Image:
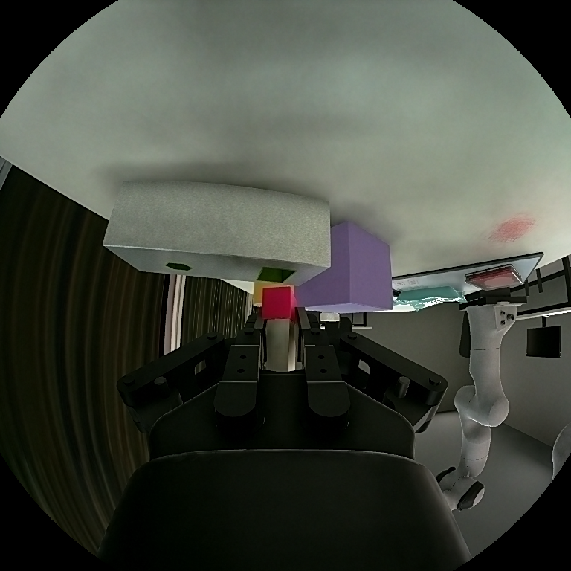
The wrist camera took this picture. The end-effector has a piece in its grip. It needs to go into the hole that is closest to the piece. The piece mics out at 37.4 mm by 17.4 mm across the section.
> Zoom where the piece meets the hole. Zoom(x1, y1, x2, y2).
zoom(230, 220, 410, 400)
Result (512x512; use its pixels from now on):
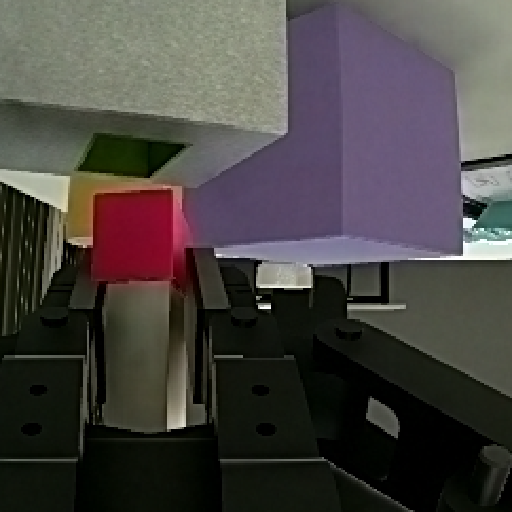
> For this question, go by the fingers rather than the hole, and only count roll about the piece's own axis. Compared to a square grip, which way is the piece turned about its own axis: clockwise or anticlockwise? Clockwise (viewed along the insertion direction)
Anticlockwise
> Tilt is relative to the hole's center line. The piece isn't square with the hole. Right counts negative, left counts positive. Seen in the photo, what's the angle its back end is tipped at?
-3°
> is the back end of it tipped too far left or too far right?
right
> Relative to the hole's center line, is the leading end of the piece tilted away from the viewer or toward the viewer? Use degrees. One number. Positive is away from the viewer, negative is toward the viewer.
9
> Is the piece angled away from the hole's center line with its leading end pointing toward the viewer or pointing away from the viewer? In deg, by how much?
9° away
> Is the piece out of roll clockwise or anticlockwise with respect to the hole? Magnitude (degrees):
23° anticlockwise
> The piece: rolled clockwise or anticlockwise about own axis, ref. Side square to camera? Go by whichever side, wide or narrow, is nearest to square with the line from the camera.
Anticlockwise
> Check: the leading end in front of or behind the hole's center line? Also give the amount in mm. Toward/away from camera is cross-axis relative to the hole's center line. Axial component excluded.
Can't tell exactly from this view: probably between 18.0 mm in front and 7.0 mm in front. I'd look again from closer, or from another side.
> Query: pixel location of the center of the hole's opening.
[126, 159]
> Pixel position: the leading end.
[147, 215]
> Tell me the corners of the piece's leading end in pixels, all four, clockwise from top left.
[92, 193], [172, 188], [192, 233], [127, 237]
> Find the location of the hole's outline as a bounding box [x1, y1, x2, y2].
[77, 135, 187, 178]
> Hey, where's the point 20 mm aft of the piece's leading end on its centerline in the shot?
[147, 297]
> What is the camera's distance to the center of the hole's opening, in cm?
17.0 cm
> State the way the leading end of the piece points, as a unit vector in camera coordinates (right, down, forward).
[-0.01, -0.94, 0.33]
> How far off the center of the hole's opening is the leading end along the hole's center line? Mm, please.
16.3 mm
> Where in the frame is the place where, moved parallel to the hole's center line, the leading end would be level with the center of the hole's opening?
[150, 150]
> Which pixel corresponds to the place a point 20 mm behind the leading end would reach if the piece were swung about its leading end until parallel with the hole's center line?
[143, 298]
